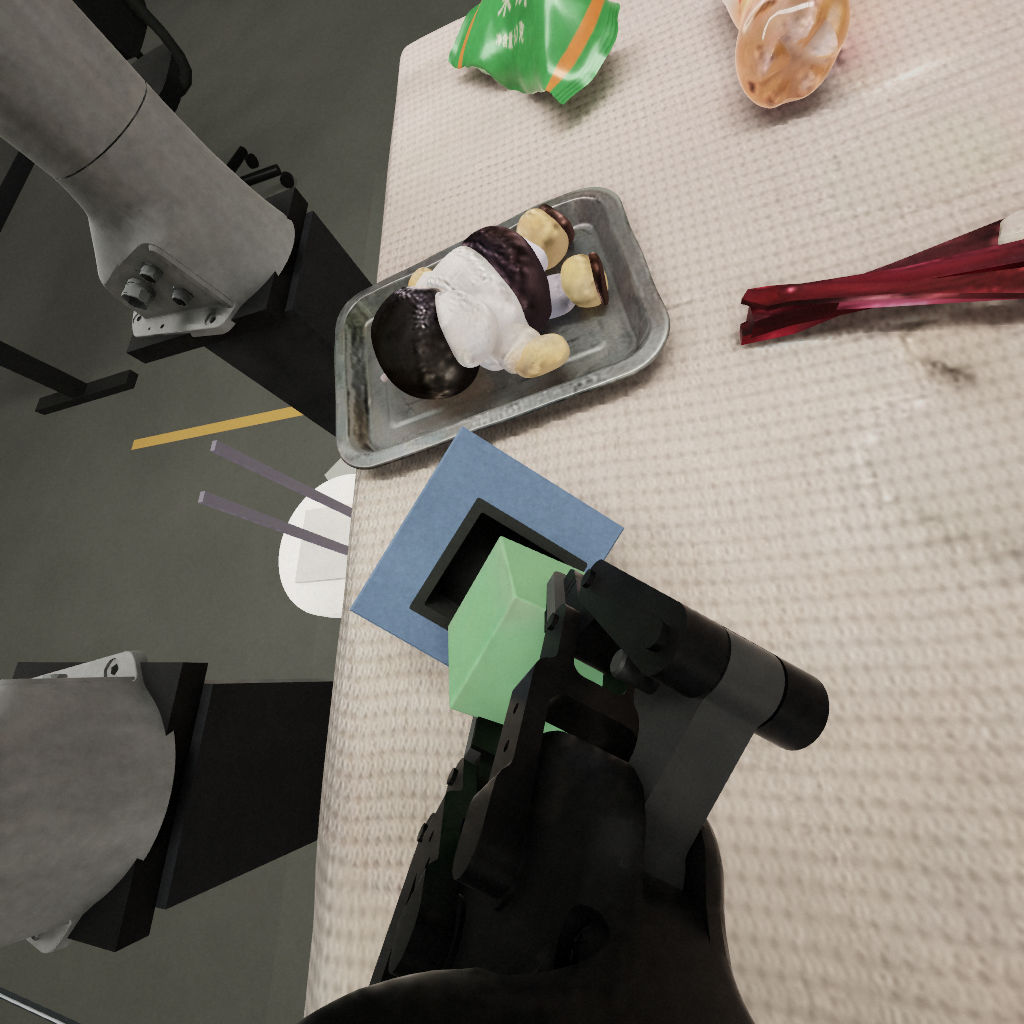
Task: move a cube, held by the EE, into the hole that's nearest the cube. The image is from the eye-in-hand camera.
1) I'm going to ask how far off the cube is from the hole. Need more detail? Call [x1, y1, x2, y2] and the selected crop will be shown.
[320, 430, 640, 750]
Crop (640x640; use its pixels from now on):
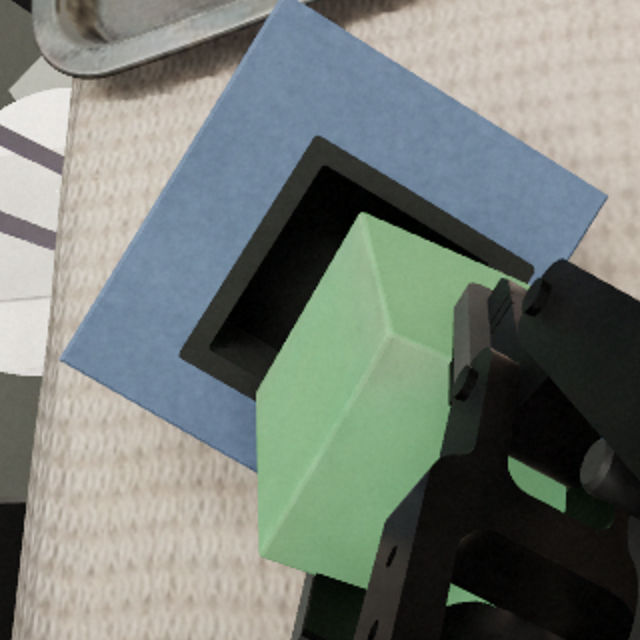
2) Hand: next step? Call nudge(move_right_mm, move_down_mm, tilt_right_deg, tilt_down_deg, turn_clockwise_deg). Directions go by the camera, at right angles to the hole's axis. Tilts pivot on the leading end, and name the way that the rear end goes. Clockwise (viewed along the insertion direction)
nudge(-10.1, -4.8, -3, -17, 5)
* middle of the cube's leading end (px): (405, 344)
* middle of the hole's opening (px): (358, 311)
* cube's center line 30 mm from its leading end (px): (427, 428)
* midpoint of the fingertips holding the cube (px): (438, 440)
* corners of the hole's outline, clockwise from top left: (322, 162), (508, 275), (394, 457), (207, 348)
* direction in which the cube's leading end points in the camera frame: [-0.12, -0.36, 0.93]
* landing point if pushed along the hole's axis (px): (401, 330)
